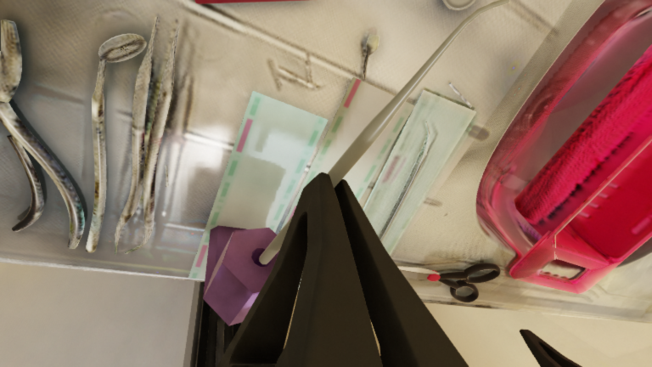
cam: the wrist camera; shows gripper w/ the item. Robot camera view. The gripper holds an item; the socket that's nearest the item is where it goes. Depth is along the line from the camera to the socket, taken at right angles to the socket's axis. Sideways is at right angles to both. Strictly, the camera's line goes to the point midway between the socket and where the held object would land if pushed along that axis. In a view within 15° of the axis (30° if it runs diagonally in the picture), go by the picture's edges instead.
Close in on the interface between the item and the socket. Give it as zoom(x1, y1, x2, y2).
zoom(220, 210, 320, 310)
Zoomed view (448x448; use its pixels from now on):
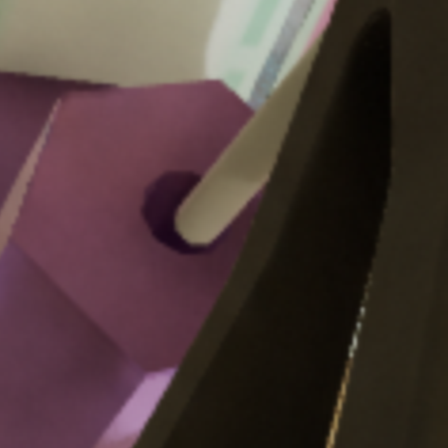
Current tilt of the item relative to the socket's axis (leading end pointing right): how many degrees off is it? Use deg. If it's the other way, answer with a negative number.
-3
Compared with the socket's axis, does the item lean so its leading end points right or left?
left
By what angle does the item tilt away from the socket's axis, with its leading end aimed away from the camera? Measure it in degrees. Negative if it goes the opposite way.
1
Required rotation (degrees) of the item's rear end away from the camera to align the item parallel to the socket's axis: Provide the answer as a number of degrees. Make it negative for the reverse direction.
1
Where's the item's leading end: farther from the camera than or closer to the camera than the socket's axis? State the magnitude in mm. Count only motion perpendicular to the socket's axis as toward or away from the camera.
closer, 4.4 mm
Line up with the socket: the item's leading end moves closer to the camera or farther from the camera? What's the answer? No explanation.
farther
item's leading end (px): [195, 225]
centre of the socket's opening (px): [187, 212]
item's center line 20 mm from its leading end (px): [270, 137]
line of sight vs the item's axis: 34°
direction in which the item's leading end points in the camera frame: [-0.51, 0.61, 0.61]
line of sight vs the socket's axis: 36°
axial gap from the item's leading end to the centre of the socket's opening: 4.8 mm
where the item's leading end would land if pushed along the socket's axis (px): [180, 247]
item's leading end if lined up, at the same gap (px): [202, 190]
